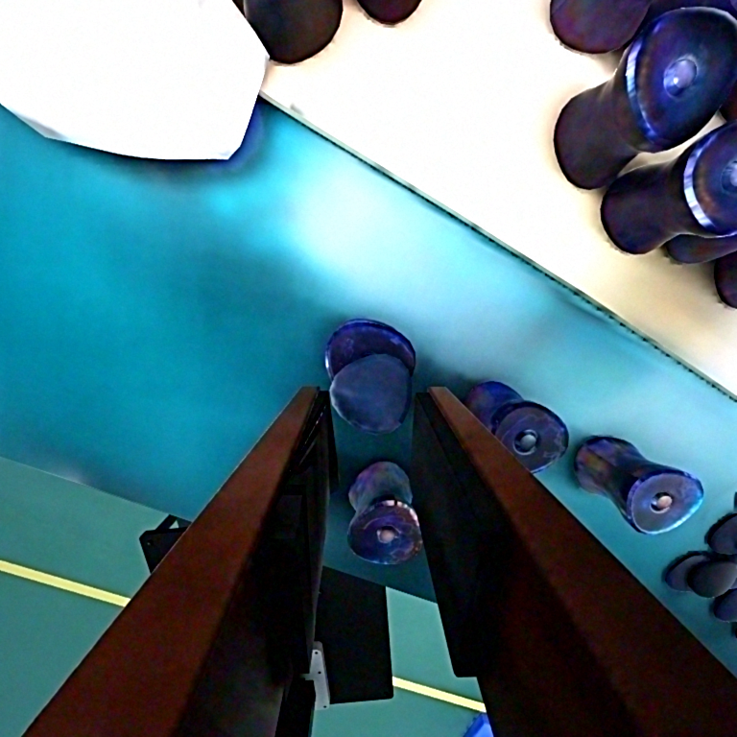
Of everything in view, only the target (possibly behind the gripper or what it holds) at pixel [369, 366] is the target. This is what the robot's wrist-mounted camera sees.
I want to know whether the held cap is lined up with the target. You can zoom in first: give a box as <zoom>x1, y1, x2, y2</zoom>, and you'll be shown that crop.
<zoom>280, 280, 470, 470</zoom>
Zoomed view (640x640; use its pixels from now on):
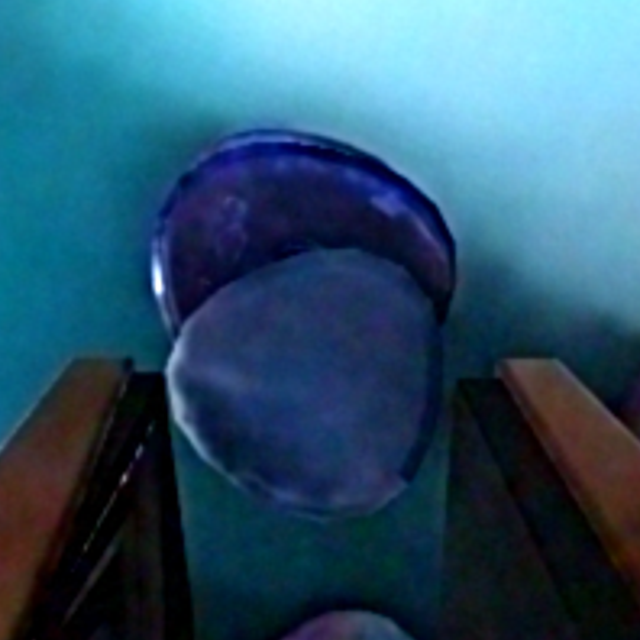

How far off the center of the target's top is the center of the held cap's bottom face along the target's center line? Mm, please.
Hard to tell when looking along the axis: about 0 to 11 mm. A look from the side would help.
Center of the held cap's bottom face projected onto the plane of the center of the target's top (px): (311,368)

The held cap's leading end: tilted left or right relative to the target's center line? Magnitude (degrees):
Left, 1°
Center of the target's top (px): (299,291)
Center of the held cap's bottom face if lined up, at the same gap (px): (301,301)

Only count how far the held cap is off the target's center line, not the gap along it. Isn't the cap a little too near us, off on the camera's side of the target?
No

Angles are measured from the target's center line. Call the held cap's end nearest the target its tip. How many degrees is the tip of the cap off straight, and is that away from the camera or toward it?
6°, away from the camera

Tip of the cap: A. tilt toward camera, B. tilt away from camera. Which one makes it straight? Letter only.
A
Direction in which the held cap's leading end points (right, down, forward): [-0.03, -0.12, 0.99]
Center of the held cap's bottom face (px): (313,381)

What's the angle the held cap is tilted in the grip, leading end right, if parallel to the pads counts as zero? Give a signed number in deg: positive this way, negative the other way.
0
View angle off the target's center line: 13°
